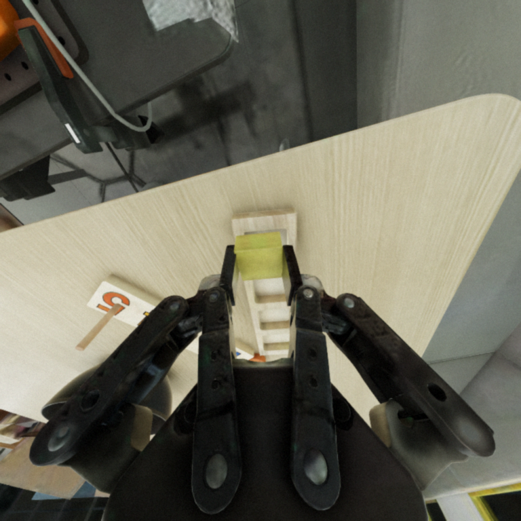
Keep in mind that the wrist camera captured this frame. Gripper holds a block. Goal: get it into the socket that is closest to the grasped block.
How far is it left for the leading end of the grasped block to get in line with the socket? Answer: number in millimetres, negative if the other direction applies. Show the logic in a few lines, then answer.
Leading end at [260, 249], socket at [266, 249]
Gap along the axis ≈ 21.8 mm
Pushed straight in, it lands at [259, 236]
Its miss has a component of 6.3 px left
Scale that way ≈ 1.13 px/mm
Offset = 6.3 / 1.13 = 5.6 mm
Final answer: -5.6
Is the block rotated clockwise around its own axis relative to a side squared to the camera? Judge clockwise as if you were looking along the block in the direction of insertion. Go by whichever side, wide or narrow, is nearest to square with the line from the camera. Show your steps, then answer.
Across its leading end, its midline runs from [239, 251] to [280, 247]
Square to the camera, that would run from [239, 249] to [280, 248]
So it's rolled about 6° counterclockwise
Final answer: no
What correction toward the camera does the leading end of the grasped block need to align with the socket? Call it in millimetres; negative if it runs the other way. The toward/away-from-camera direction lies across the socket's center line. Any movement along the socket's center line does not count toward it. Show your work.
Leading end at [260, 249], socket at [266, 249]
Gap along the axis ≈ 21.8 mm
Pushed straight in, it lands at [259, 236]
Its miss has a component of 14.0 px toward the camera
Scale that way ≈ 1.0 px/mm
Offset = 14.0 / 1.0 = 14.0 mm
Final answer: -14.0
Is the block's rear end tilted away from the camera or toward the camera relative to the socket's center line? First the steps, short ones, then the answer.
If it were straight, the block would be seen about 31° from end-on
It's seen about 41° from end-on
Its rear end leans 41 - 31 = 10° away from the camera, so its leading end points toward the camera
Final answer: away
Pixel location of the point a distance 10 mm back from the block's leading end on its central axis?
[260, 258]
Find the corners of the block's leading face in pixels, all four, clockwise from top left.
[235, 235], [280, 230], [281, 261], [243, 265]
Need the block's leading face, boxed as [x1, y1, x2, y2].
[235, 230, 281, 265]
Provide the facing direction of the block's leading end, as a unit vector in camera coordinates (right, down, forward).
[-0.02, -0.71, 0.71]
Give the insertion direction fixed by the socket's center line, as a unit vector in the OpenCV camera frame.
[-0.01, -0.57, 0.82]
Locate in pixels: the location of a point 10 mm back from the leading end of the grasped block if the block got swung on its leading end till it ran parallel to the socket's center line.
[260, 256]
